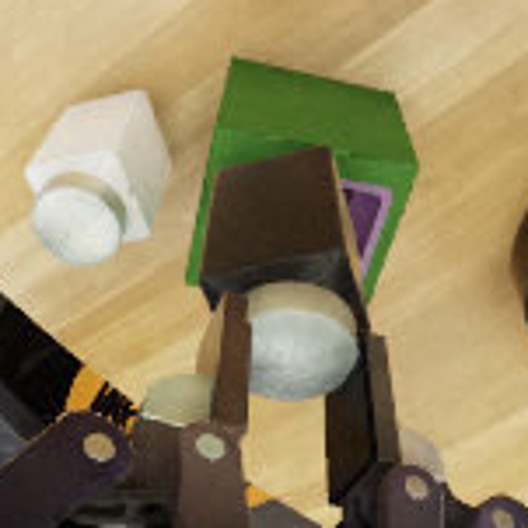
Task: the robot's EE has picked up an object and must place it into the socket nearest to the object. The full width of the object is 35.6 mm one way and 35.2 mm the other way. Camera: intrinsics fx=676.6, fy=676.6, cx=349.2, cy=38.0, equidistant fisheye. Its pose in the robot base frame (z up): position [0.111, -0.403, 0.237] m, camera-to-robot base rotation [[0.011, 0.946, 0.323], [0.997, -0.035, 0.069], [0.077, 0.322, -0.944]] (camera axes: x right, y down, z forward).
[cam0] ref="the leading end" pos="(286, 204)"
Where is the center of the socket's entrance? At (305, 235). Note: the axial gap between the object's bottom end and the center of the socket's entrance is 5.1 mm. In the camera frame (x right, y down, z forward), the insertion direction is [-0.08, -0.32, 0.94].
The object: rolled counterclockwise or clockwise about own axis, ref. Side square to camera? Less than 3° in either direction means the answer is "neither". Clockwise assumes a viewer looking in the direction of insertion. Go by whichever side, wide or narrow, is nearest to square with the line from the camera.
counterclockwise
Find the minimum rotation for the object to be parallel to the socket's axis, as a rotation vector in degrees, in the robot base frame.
[1, 0, 0]
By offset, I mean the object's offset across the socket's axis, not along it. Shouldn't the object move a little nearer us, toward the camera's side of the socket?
No
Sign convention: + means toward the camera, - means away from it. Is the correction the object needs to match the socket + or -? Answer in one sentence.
The correction is -.
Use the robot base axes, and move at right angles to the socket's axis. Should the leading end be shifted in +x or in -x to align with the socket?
+x
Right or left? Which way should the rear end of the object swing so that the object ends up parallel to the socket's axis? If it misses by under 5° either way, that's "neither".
neither
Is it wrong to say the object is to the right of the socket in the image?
Yes
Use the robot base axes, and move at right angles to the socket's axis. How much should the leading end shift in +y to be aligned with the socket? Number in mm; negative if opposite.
5.4
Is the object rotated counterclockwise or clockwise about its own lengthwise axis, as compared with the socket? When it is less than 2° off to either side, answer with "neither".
counterclockwise
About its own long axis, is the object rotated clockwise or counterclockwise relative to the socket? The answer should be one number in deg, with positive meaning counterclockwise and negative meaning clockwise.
28.0
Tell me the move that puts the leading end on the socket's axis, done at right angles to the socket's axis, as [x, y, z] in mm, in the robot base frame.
[15.5, 5.4, 0.0]
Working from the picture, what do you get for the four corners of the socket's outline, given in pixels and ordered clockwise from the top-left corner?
(256, 170), (384, 195), (350, 291), (232, 270)
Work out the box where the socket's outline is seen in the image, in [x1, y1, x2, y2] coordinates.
[232, 170, 384, 291]
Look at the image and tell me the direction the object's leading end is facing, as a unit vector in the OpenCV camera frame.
[-0.09, -0.33, 0.94]
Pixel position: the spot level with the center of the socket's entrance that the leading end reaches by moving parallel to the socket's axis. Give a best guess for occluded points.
(286, 195)
